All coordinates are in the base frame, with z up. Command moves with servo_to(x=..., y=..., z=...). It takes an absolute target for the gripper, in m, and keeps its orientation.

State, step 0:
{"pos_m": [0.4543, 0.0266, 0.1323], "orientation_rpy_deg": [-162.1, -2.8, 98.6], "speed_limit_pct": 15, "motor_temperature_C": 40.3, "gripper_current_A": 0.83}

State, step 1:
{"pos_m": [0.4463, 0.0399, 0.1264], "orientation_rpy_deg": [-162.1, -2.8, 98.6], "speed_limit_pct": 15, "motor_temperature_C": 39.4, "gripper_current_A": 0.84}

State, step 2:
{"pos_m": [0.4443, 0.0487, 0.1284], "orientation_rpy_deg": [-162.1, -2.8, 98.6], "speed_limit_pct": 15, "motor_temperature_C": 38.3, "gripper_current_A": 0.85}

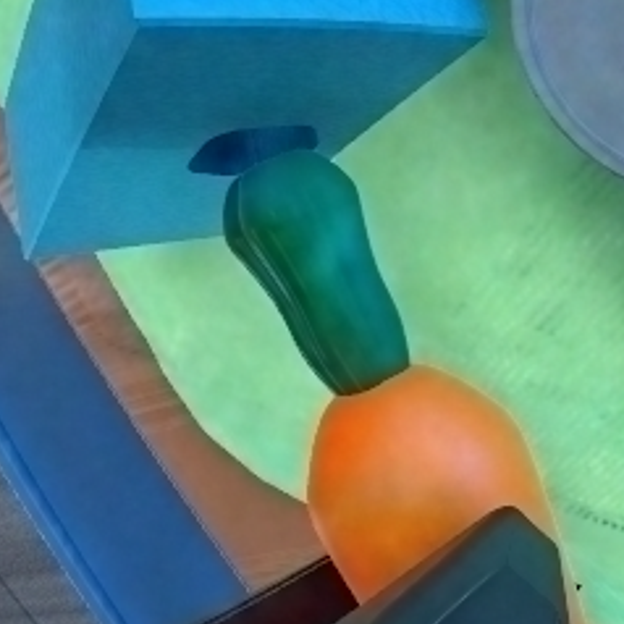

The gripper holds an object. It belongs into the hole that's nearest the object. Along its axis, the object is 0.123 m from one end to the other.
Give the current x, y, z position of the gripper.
[0.4443, 0.0487, 0.1284]
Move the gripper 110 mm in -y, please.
servo_to(x=0.4443, y=-0.0613, z=0.1284)
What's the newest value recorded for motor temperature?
38.3 C
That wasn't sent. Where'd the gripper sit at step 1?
[0.4463, 0.0399, 0.1264]
